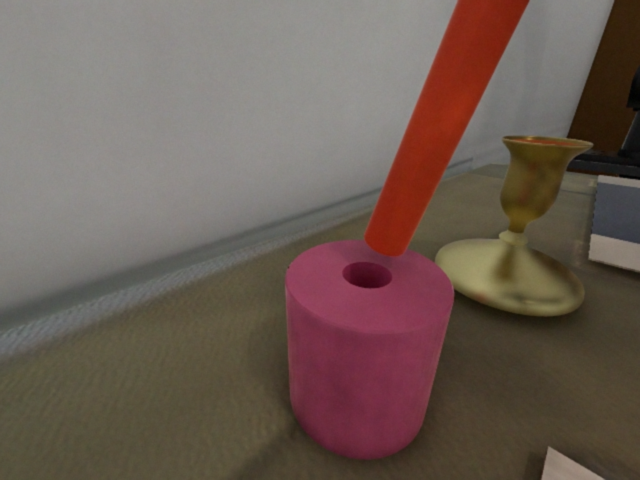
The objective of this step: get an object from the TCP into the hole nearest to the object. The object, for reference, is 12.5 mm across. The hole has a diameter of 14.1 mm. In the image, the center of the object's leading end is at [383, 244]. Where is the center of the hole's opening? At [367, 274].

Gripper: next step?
Tilt the object's upper end 15° left and 4° away from the camera, pivoting on its leading end. Move the object 3.7 mm left and 5.9 mm toward the camera. Then push it straight in.
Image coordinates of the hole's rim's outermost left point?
[342, 271]
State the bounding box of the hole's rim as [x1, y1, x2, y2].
[342, 261, 392, 288]
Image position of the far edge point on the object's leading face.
[384, 234]
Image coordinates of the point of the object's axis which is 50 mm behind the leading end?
[471, 45]
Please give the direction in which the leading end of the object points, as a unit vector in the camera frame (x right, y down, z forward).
[-0.25, 0.81, 0.53]
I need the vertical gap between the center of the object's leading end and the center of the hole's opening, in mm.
6.9 mm
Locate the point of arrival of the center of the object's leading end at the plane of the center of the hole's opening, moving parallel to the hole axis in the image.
[380, 265]
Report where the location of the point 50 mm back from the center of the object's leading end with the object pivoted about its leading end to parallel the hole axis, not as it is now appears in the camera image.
[407, 39]
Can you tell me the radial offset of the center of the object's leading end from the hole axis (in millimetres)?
7.0 mm
